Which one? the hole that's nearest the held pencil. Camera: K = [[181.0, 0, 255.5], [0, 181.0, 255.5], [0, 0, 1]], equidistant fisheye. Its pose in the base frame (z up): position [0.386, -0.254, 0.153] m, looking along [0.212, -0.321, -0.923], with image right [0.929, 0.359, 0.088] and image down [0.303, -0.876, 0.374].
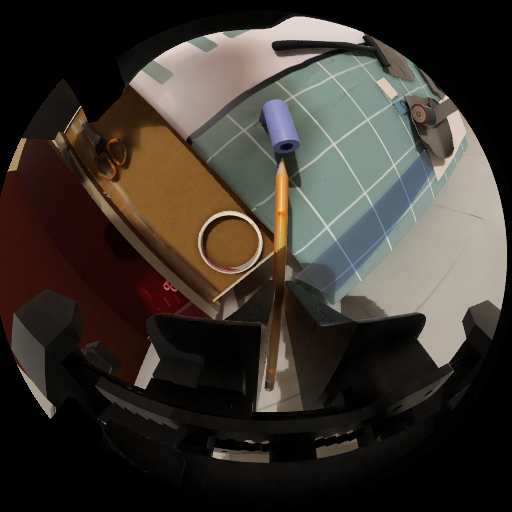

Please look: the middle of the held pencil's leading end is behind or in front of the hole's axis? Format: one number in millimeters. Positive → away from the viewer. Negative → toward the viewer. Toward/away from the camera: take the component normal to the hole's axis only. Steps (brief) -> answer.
Leading end at [282, 157], hole at [286, 146]
Gap along the axis ≈ 5.3 mm
Pushed straight in, it lands at [280, 150]
Its miss has a component of 2.2 px away from the viewer
Scale that way ≈ 0.74 px/mm
Offset = 2.2 / 0.74 = 3.0 mm
So: 3.0

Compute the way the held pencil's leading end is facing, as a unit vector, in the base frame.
[-0.29, 0.91, -0.29]

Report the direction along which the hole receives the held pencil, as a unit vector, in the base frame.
[-0.46, 0.82, -0.34]

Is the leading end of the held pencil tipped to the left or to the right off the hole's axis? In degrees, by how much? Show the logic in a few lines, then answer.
Leading end at [282, 157]
50 mm back along its center line: [280, 235]
If it were straight, that would be at [298, 234]
The difference has a component of 17.2 px to the left
At about 1.69 px/mm, that's 17.2 / 1.69 = 10.2 mm
Its rear end leans asin(10.2 / 50) = 12° that way, so its leading end points to the right
So: 12° right

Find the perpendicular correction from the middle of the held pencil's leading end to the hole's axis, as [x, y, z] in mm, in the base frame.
[2.3, 2.9, 3.9]

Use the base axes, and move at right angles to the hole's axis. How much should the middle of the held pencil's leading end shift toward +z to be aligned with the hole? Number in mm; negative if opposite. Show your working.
Move to the right ≈ 4.5 mm, along [0.78, 0.56, 0.27]
Move away from the viewer ≈ -3.0 mm, along [0.41, -0.14, -0.90]
z: 4.5 × 0.27 + -3.0 × -0.9 = 3.9 mm
So: 3.9

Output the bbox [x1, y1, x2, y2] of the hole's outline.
[279, 143, 293, 150]

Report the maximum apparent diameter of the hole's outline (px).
14

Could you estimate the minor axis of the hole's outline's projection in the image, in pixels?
7

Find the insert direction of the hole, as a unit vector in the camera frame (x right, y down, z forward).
[-0.17, -0.98, -0.05]

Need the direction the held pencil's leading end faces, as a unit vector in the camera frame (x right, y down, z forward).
[0.04, -1.00, -0.09]
